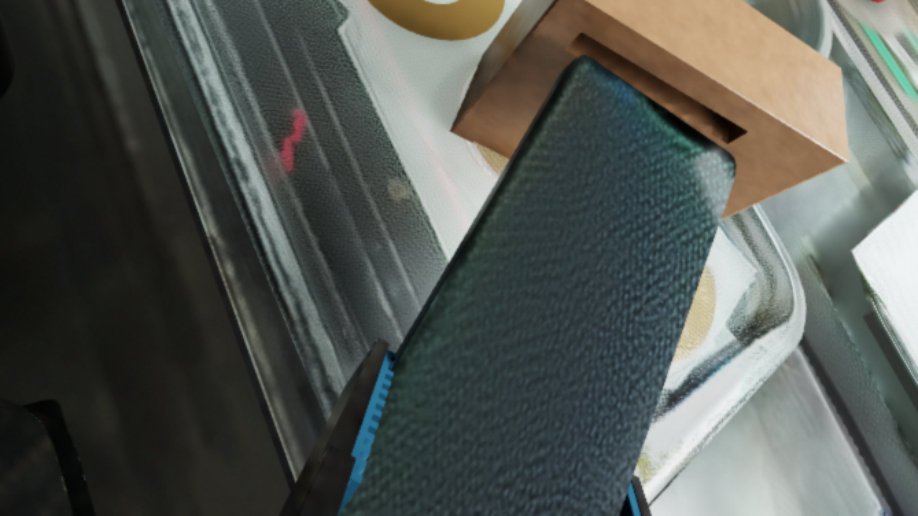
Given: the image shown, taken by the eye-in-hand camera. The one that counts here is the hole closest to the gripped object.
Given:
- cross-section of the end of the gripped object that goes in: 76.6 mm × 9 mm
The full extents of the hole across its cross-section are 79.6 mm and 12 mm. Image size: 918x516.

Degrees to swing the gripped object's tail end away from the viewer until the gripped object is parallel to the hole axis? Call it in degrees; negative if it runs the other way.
-8
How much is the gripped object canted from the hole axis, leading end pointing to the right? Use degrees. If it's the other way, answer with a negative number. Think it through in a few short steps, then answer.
Leading end at (658,109)
50 mm back along its center line: (604,225)
If it were straight, that would be at (639,226)
The difference has a component of 34.5 px to the left
At about 3.04 px/mm, that's 34.5 / 3.04 = 11.3 mm
Its tail end leans asin(11.3 / 50) = 13° that way, so its leading end points to the right
Final answer: 13
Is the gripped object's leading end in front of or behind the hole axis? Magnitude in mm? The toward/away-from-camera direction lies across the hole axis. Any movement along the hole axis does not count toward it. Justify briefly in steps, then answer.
Leading end at (658,109), hole at (659,92)
Gap along the axis ≈ 8.9 mm
Pushed straight in, it lands at (660,91)
Its miss has a component of 0.5 px toward the viewer
Scale that way ≈ 1.71 px/mm
Offset = 0.5 / 1.71 = 0.3 mm
Final answer: 0.3 mm in front
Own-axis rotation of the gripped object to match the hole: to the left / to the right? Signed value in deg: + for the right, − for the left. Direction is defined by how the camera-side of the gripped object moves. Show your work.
Across its leading end, its midline runs from (581,56) to (730,159)
Matched to the hole, that would run from (583,54) to (727,160)
So it's rolled about 3° to the left
Final answer: 3
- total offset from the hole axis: 0.5 mm
